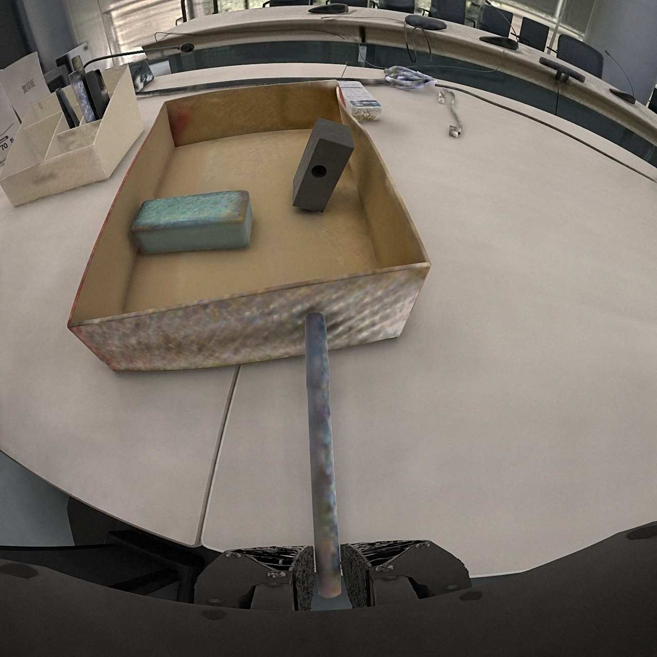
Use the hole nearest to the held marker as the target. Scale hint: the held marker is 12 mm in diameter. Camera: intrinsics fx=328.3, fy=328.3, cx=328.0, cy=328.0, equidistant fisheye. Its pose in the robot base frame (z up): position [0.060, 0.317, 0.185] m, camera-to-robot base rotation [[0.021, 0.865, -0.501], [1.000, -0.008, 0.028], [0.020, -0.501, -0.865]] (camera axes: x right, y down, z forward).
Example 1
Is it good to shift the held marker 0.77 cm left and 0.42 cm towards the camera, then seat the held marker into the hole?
Not yet. That move goes the wrong way. Move the held marker 0.77 cm right and 0.42 cm towards the camera. Then guide it straight in.

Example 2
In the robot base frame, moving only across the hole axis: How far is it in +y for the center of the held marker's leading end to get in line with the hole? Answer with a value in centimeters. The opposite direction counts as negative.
0.75

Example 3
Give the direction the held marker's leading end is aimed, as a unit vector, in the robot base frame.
[-1.00, -0.03, -0.01]

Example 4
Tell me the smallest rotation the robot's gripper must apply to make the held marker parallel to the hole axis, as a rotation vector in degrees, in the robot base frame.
[0, 0, 0]

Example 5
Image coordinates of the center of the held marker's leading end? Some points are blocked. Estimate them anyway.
[315, 315]

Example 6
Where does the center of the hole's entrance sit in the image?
[319, 171]

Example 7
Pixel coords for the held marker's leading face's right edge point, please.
[324, 315]

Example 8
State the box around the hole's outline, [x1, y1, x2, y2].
[311, 165, 326, 177]

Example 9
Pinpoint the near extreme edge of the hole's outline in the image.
[318, 165]

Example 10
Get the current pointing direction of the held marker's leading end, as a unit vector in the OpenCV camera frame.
[-0.06, -0.86, 0.51]

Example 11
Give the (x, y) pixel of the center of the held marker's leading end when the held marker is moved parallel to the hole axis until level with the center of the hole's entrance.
[310, 176]

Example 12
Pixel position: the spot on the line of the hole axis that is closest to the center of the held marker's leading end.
[328, 311]
